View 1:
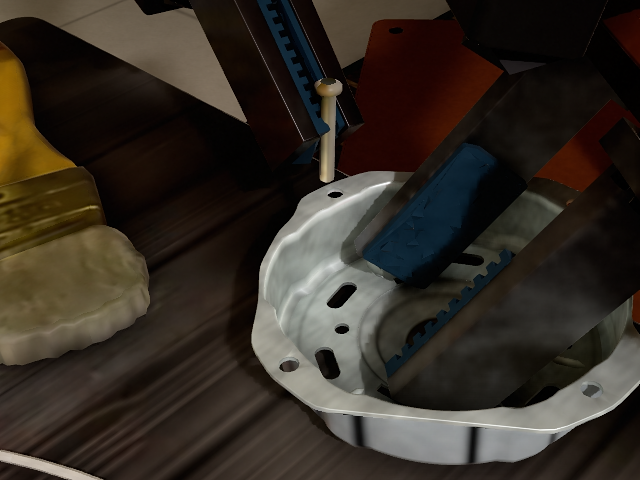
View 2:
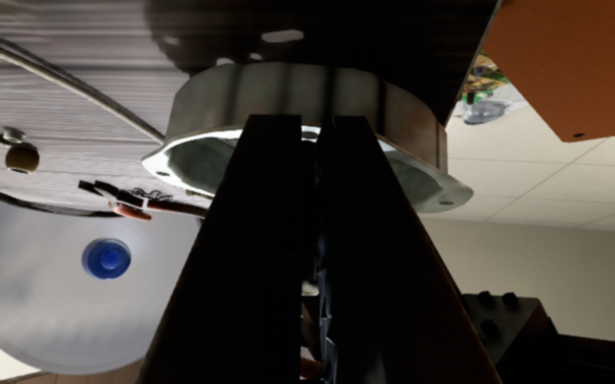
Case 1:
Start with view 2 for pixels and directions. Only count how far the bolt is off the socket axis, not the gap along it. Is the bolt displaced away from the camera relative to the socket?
No

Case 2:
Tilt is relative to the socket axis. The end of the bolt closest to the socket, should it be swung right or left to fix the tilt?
It should be swung right.

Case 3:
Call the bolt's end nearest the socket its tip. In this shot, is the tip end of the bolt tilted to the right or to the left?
It's tilted to the left.
